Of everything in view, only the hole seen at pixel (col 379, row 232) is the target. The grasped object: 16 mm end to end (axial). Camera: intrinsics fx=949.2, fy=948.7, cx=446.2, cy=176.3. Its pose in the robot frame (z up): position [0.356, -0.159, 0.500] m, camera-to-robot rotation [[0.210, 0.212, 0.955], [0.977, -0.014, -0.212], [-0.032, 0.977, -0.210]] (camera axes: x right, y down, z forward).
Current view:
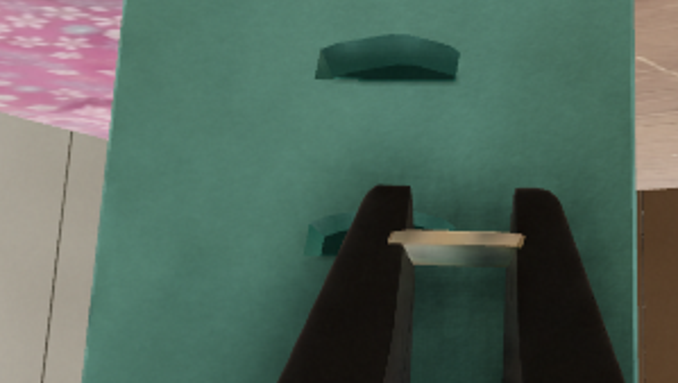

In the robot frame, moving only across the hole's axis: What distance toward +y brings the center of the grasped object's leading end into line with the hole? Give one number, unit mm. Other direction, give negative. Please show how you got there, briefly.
Move to the right ≈ -7.8 mm, along [0.19, 0.98, -0.03]
Move toward the bottom of the picture ≈ -4.0 mm, along [0.01, 0.03, 1.00]
y: -7.8 × 0.98 + -4.0 × 0.03 = -7.8 mm
Answer: -7.8
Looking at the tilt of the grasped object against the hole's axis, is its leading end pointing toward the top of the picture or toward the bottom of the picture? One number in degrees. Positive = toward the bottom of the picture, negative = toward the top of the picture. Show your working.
Leading end at (457, 259)
10 mm back along its center line: (456, 246)
If it were straight, that would be at (455, 243)
The difference has a component of 2.8 px toward the bottom of the picture
At about 12.9 px/mm, that's 2.8 / 12.9 = 0.2 mm
Its tail end leans asin(0.2 / 10) = 1° that way, so its leading end points toward the top of the picture
Answer: -1
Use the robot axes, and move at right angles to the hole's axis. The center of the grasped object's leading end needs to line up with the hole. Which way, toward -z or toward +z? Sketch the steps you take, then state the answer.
Move to the right ≈ -7.8 mm, along [0.19, 0.98, -0.03]
Move toward the bottom of the picture ≈ -4.0 mm, along [0.01, 0.03, 1.00]
z: -7.8 × -0.03 + -4.0 × 1.0 = -3.8 mm
Answer: -z
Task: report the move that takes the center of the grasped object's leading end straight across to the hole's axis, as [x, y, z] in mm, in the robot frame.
[-1.5, -7.7, -3.8]
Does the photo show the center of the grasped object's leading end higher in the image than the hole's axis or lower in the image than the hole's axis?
Lower
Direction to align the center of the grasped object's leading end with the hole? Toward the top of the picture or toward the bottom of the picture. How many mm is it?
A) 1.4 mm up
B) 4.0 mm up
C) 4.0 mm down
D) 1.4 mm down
B
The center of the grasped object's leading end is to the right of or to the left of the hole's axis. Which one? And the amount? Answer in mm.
7.8 mm right
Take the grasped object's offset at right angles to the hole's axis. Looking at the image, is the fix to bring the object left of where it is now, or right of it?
The fix is to bring it left.
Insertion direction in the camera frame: [0.02, 0.21, 0.98]
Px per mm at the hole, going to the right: 10.1
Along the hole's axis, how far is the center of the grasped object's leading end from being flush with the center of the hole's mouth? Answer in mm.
Can't tell exactly when looking along the axis: probably 5 to 16 mm. A side view would help.
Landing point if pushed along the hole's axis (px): (458, 272)
